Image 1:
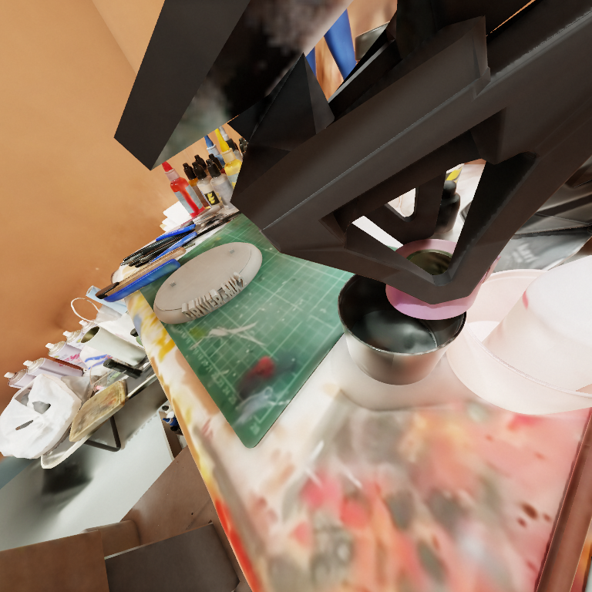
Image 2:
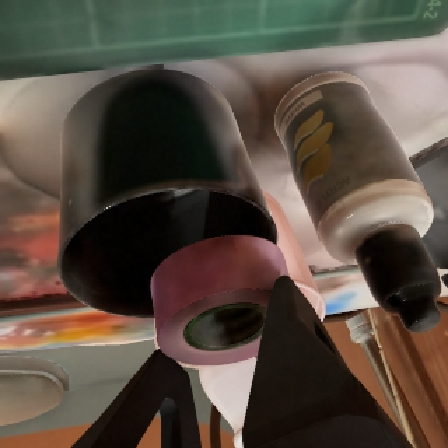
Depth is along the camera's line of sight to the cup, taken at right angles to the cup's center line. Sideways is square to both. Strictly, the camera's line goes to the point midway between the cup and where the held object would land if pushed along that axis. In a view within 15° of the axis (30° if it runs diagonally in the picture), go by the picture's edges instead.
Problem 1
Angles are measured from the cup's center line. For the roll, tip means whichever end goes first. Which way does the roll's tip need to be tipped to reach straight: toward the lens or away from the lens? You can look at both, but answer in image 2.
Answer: Toward the lens, by 2°.

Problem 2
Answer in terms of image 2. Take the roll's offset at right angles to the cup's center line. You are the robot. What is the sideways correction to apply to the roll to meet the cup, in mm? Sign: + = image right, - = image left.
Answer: -13.1 mm

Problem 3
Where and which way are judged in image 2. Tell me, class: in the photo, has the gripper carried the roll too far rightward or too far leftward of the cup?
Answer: It has carried it too far rightward.

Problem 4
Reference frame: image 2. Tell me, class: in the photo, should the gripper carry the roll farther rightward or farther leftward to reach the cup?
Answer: It should carry it farther leftward.

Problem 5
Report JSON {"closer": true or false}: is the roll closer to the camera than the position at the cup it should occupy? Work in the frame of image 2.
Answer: {"closer": false}
